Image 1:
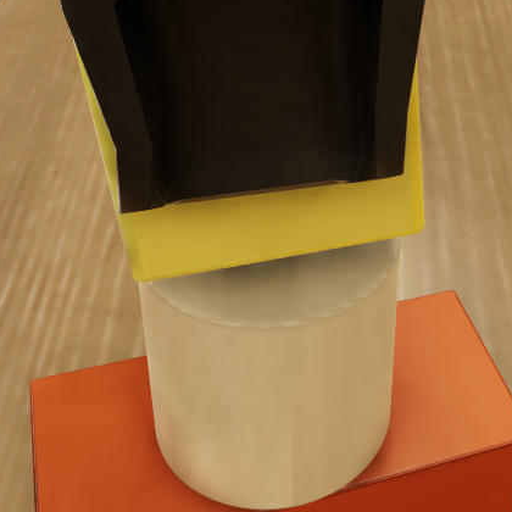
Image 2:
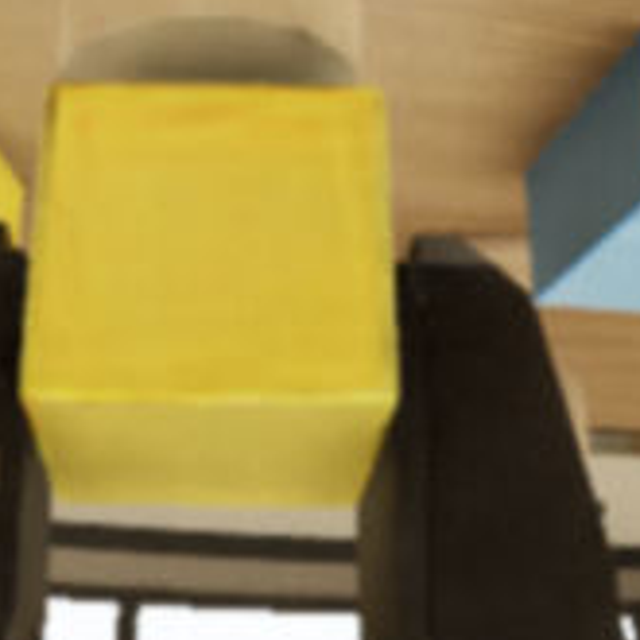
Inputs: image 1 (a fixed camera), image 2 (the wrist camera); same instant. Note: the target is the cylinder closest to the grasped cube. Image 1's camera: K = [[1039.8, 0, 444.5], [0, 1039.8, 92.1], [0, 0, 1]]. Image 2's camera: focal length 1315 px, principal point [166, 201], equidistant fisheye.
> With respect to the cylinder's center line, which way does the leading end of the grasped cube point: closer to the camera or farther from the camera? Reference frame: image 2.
Farther

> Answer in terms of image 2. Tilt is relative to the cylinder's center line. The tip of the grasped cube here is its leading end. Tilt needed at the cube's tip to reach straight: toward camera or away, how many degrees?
Toward, 6°
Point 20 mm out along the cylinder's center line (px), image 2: [202, 289]
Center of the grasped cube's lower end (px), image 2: [213, 167]

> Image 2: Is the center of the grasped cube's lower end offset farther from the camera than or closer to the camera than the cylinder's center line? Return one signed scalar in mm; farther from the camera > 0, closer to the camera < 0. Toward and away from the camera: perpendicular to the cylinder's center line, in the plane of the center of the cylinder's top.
+0.1
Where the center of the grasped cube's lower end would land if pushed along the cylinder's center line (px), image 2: [216, 97]
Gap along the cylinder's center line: 7.5 mm
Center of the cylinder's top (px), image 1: [270, 231]
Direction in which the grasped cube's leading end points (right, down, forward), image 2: [0.03, -0.87, 0.49]
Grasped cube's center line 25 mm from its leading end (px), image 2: [210, 415]
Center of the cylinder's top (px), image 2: [209, 96]
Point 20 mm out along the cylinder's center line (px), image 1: [266, 82]
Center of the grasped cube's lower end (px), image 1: [269, 175]
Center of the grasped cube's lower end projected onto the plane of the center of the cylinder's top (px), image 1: [271, 227]

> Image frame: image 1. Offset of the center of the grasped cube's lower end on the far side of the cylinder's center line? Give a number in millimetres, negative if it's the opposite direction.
+0.7

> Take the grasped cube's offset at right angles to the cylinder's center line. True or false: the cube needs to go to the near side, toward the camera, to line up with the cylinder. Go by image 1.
True

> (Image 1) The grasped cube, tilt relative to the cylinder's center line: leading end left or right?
Right

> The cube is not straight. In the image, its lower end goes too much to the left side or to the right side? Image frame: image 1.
right
